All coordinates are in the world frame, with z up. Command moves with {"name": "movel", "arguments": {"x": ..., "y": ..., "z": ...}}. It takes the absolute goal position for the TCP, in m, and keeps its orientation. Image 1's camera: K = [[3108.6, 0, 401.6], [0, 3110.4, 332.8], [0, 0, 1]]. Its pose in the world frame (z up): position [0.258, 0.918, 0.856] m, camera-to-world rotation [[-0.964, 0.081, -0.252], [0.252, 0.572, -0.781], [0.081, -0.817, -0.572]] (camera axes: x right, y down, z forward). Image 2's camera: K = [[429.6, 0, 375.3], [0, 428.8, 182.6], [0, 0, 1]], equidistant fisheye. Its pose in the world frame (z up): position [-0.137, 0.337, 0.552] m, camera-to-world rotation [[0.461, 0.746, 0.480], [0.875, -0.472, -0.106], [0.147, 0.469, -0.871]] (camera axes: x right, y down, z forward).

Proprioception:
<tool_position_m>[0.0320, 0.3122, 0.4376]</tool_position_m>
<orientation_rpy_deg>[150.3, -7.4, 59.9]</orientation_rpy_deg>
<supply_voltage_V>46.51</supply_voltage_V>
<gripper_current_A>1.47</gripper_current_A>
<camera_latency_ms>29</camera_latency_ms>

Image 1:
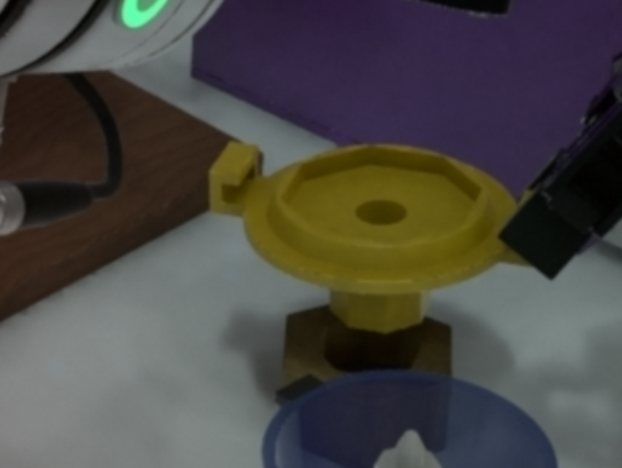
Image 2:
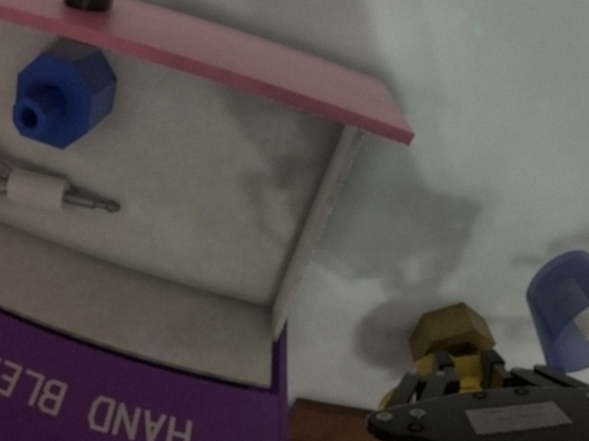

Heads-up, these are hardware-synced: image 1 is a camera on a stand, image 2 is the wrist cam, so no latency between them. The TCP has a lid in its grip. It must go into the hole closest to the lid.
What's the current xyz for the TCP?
[0.0320, 0.3122, 0.4376]
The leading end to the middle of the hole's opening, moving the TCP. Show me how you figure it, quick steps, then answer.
Now at [0.0320, 0.3122, 0.4376]
Move by [0.0060, 0.0126, -0.0029]
x: 0.0320 + 0.0060 = 0.0380
y: 0.3122 + 0.0126 = 0.3248
z: 0.4376 - 0.0029 = 0.4347
Answer: {"name": "movel", "arguments": {"x": 0.0380, "y": 0.3248, "z": 0.4347}}
